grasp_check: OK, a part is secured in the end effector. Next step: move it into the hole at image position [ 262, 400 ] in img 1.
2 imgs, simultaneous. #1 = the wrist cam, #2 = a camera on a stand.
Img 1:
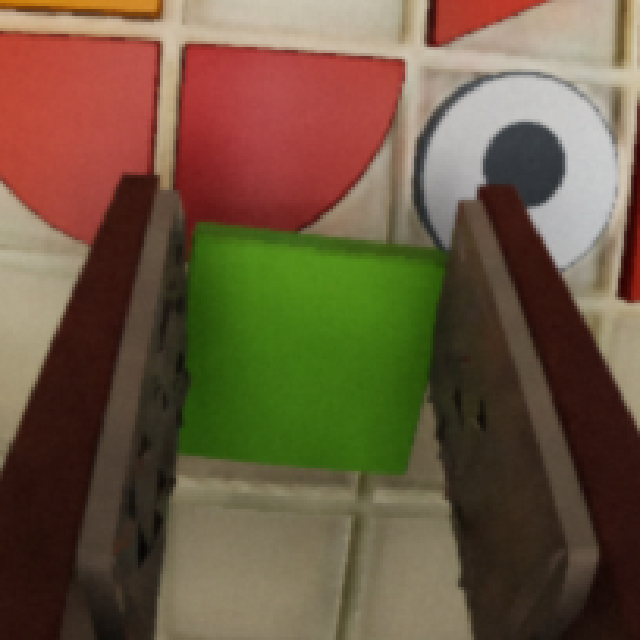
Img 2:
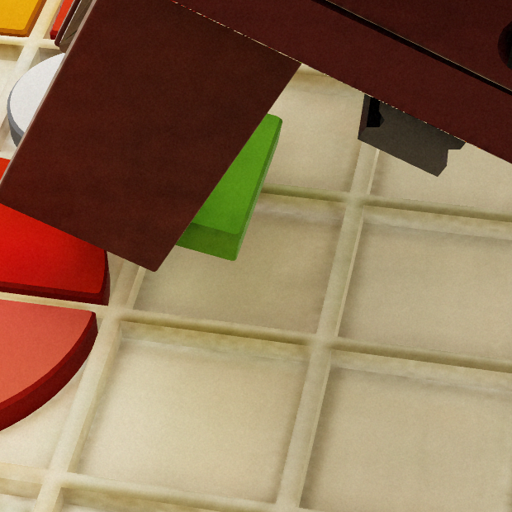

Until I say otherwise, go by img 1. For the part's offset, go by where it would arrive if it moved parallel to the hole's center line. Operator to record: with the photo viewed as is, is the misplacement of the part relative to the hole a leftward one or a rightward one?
Rightward

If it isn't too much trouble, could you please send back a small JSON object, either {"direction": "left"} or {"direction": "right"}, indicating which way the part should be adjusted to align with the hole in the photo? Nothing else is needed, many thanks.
{"direction": "left"}

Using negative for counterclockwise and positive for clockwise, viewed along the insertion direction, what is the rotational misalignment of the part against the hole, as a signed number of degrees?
+2°

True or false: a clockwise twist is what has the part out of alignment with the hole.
True

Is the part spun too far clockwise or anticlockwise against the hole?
clockwise

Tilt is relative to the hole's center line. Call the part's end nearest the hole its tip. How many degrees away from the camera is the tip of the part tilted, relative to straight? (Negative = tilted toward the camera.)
-10°

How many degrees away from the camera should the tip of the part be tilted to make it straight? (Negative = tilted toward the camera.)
10°

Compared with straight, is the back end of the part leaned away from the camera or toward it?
Away from the camera

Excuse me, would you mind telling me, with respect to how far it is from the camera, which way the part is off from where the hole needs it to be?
Too near the camera
